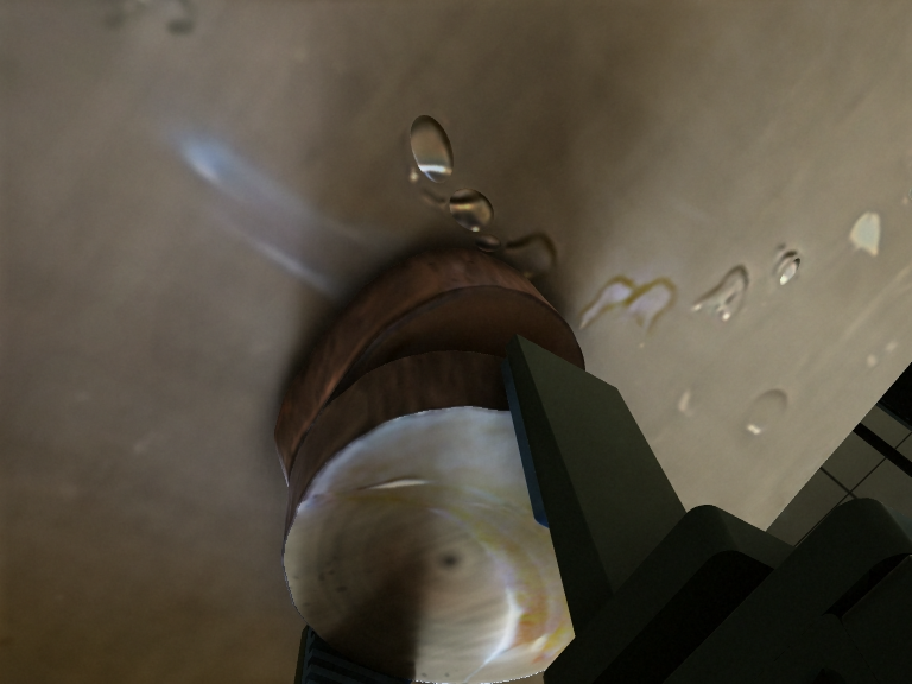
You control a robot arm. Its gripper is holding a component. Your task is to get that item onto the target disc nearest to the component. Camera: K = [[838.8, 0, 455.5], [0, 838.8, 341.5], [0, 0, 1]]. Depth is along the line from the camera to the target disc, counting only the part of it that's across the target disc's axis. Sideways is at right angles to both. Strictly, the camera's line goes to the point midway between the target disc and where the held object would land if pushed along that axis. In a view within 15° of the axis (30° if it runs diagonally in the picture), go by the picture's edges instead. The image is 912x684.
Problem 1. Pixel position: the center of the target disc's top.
[441, 428]

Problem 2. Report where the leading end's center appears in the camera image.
[458, 497]

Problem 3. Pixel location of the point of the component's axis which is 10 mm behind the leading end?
[460, 530]

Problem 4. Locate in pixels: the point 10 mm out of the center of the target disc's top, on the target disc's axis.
[455, 454]

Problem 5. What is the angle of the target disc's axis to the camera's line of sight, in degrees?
39

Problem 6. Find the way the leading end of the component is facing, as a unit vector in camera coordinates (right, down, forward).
[-0.04, -0.50, 0.86]

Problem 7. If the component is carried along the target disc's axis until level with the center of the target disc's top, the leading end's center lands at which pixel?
[443, 467]

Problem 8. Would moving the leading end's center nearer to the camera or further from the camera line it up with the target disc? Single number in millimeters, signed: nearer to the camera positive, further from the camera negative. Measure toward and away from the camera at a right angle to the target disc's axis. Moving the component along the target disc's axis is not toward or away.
+10.4

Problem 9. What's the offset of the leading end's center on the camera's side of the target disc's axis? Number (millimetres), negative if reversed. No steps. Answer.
-10.4

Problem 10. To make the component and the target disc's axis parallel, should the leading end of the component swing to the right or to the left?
Left

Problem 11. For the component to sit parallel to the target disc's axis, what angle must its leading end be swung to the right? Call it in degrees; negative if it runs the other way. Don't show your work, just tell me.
-15
